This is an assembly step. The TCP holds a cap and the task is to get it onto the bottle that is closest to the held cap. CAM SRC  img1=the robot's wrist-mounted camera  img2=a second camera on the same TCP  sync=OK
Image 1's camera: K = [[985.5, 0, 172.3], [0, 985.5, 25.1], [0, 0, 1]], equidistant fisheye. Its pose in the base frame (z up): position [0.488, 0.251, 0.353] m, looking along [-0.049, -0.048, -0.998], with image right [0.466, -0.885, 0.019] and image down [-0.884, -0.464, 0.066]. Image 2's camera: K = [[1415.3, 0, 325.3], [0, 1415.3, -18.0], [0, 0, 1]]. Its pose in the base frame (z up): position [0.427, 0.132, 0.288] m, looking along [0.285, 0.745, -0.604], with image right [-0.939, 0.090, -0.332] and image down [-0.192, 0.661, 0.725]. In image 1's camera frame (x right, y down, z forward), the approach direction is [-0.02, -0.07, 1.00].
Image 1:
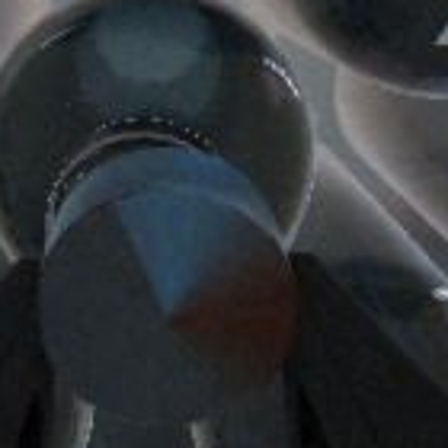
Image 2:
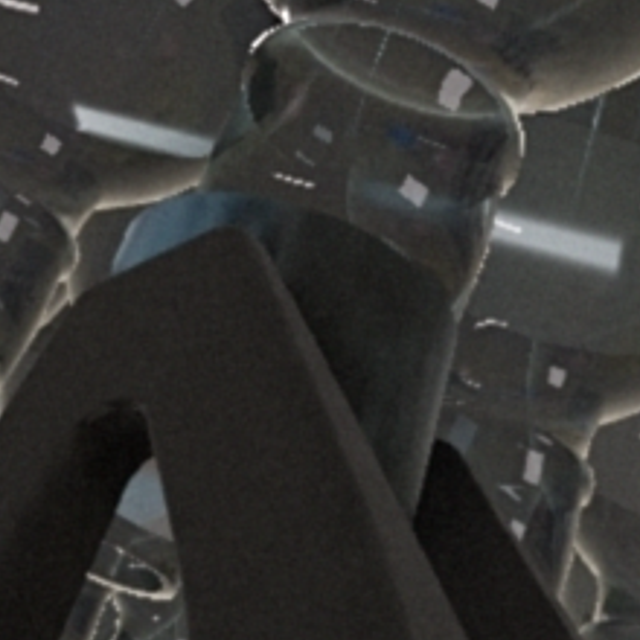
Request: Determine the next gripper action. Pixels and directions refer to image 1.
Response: Tilt the cap's back end 4.1° toward the viewer, pivoting on its leading end. Move the cap 2.9 mm to the left. Then guide it straight on.
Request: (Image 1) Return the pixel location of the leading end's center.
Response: [165, 258]
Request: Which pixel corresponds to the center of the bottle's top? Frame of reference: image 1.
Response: [141, 245]
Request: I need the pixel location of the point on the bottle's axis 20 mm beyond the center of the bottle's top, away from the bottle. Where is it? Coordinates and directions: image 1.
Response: [139, 299]
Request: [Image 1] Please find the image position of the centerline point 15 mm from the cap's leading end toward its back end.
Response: [166, 309]
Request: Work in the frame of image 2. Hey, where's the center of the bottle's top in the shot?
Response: [318, 274]
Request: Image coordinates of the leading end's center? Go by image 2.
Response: [288, 296]
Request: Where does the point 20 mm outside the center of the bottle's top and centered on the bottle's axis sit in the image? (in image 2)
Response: [230, 500]
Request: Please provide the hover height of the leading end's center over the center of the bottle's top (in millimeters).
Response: 4.0 mm
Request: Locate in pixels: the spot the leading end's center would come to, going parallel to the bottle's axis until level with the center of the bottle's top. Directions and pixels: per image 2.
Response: [304, 255]
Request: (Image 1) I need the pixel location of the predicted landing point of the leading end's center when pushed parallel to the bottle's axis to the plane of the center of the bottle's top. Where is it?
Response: [164, 248]
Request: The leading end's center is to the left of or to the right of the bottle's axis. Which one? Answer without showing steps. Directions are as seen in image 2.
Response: Left
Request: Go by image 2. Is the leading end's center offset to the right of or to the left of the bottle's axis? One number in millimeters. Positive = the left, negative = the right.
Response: 1.7
